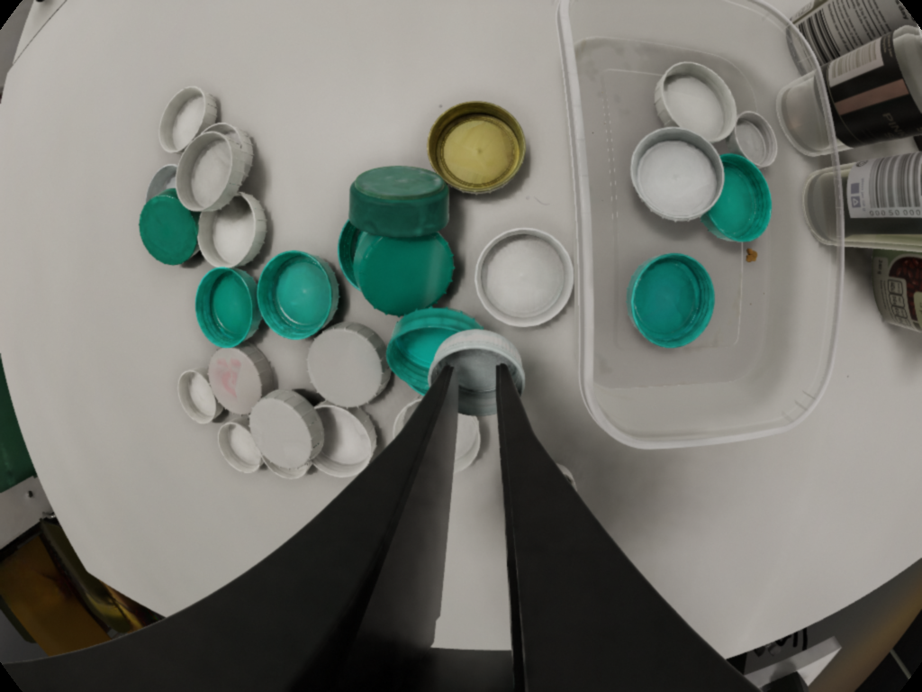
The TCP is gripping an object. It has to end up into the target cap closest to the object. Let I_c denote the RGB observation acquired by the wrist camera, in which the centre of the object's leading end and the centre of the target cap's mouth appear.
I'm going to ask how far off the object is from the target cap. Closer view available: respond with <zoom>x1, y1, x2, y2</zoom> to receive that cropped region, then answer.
<zoom>320, 120, 720, 520</zoom>
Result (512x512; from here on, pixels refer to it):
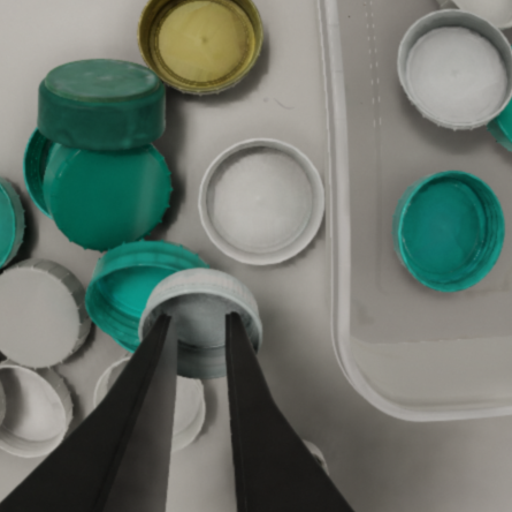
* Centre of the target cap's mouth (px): (150, 311)
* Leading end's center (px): (202, 309)
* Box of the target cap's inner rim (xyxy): [88, 267, 213, 346]
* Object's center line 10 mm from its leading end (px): (200, 338)
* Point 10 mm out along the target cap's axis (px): (146, 338)
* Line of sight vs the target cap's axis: 53°
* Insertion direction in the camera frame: [0.07, -0.77, 0.64]
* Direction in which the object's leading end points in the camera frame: [0.09, -0.63, 0.77]
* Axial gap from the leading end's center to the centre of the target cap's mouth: 18 mm
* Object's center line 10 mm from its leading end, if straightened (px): (200, 344)
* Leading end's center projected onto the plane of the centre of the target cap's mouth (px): (205, 253)
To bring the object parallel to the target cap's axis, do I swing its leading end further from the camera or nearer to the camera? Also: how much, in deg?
11° nearer
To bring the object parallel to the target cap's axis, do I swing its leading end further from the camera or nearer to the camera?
Nearer
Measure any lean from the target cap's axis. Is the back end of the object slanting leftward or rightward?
It slants leftward.
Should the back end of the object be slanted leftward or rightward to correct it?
It should be slanted rightward.
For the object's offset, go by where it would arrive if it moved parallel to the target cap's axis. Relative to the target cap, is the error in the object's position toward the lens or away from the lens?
Toward the lens
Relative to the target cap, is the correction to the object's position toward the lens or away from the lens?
Away from the lens
